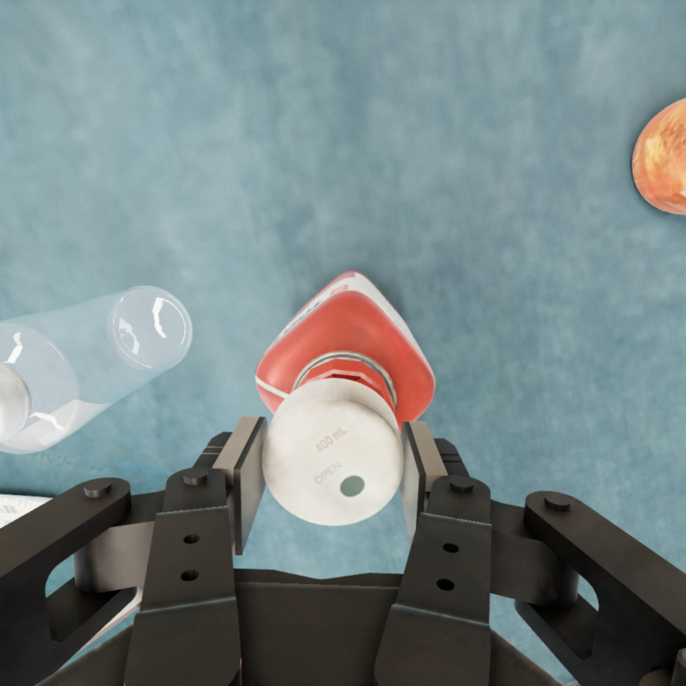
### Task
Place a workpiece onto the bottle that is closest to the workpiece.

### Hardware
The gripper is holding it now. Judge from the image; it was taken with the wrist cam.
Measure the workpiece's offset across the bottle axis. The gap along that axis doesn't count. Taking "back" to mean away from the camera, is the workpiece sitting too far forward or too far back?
too far back
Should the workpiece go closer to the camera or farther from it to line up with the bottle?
Closer
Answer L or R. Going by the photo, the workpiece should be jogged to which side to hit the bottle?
R
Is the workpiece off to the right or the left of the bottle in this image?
The left
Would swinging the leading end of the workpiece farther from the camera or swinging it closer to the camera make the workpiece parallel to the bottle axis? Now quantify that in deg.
Farther, 4°
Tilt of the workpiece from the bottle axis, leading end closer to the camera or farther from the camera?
Closer
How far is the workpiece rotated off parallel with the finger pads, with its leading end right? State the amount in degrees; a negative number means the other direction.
0
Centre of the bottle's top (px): (341, 420)
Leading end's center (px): (334, 438)
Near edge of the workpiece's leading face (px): (340, 377)
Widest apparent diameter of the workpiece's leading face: 129 px
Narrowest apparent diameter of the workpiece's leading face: 117 px
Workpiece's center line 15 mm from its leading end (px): (332, 461)
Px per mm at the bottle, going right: 3.1
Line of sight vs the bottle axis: 20°
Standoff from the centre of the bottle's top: 7 mm
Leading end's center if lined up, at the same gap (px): (340, 429)
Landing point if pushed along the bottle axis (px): (335, 429)
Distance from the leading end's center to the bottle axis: 4 mm
